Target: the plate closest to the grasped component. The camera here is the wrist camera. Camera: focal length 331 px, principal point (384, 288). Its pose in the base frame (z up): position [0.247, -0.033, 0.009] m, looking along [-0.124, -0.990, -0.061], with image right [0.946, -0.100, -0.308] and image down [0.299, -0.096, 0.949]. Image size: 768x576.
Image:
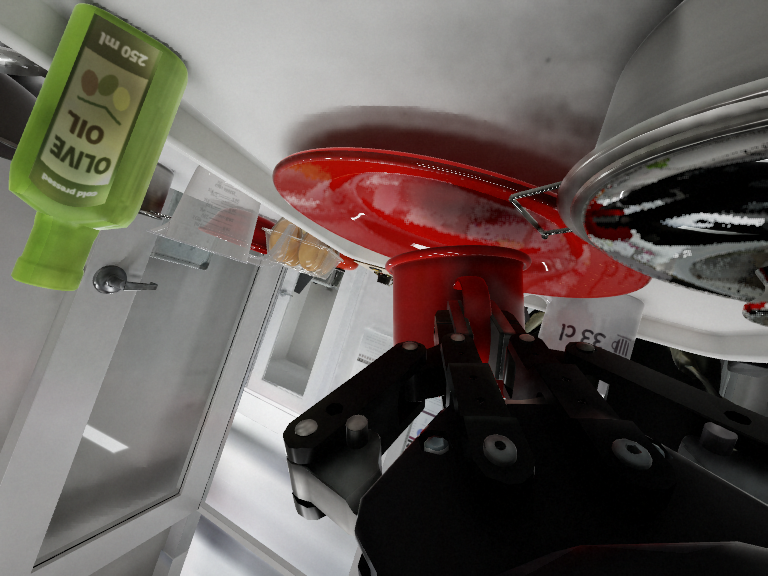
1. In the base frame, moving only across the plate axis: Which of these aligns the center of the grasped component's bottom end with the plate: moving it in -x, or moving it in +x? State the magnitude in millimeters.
-x, 8.9 mm
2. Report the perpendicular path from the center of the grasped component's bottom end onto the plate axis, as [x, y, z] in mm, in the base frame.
[-8.9, -34.5, 0.0]
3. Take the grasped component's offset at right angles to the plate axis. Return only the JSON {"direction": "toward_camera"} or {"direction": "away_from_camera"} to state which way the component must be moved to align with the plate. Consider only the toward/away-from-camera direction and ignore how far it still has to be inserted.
{"direction": "away_from_camera"}
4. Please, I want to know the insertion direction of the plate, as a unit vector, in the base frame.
[0.00, 0.00, -1.00]
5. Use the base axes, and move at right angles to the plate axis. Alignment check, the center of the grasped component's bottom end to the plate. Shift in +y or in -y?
-y
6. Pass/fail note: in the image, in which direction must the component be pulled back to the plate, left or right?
Left
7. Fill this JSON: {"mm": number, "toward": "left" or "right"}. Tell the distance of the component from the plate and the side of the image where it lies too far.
{"mm": 10.0, "toward": "right"}
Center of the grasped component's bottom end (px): (455, 261)
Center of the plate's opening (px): (444, 247)
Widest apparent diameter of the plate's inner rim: 366 px
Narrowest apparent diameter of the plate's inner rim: 94 px
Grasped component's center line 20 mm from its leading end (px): (455, 291)
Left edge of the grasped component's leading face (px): (386, 262)
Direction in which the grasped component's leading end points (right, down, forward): [0.01, -0.99, 0.12]
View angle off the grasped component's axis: 78.5 degrees
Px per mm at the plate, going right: 1.3
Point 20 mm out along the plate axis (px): (436, 271)
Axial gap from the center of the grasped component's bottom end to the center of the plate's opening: 15.0 mm
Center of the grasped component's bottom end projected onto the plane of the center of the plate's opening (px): (461, 239)
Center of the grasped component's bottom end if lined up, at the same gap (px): (438, 265)
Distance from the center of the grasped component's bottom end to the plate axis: 35.6 mm
